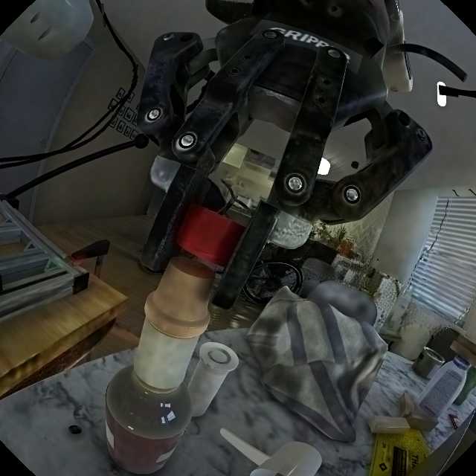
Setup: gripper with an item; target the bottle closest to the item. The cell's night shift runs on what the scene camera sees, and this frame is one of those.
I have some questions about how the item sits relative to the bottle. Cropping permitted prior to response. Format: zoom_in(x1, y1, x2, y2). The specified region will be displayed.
zoom_in(130, 170, 250, 290)
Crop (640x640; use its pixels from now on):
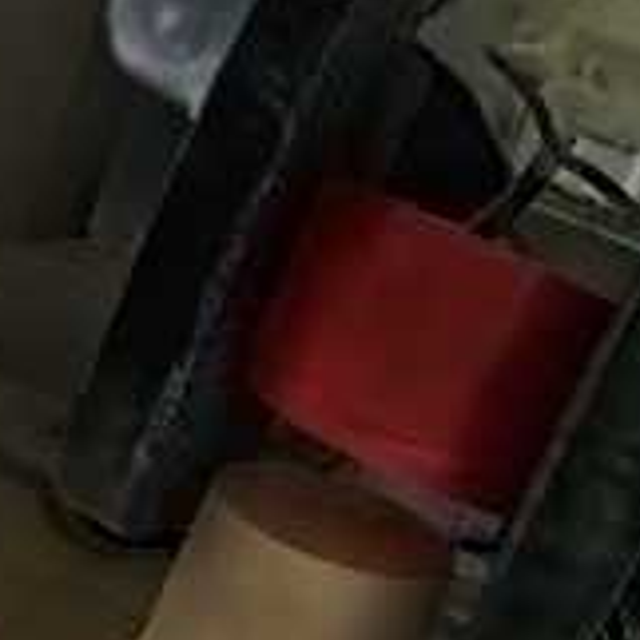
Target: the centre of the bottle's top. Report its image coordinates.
(337, 514)
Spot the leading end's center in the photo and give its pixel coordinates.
(399, 446)
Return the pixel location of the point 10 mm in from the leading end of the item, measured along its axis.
(458, 316)
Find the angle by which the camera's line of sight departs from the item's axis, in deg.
81°
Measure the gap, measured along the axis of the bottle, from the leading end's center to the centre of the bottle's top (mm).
5.3 mm
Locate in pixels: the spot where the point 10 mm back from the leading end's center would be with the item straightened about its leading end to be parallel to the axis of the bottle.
(449, 313)
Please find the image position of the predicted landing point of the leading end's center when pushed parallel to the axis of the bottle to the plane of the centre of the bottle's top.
(374, 513)
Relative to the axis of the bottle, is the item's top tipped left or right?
right
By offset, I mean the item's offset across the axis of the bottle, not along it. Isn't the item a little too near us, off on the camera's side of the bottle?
No
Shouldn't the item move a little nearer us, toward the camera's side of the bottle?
Yes
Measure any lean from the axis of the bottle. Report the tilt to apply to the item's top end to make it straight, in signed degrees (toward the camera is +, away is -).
+6°
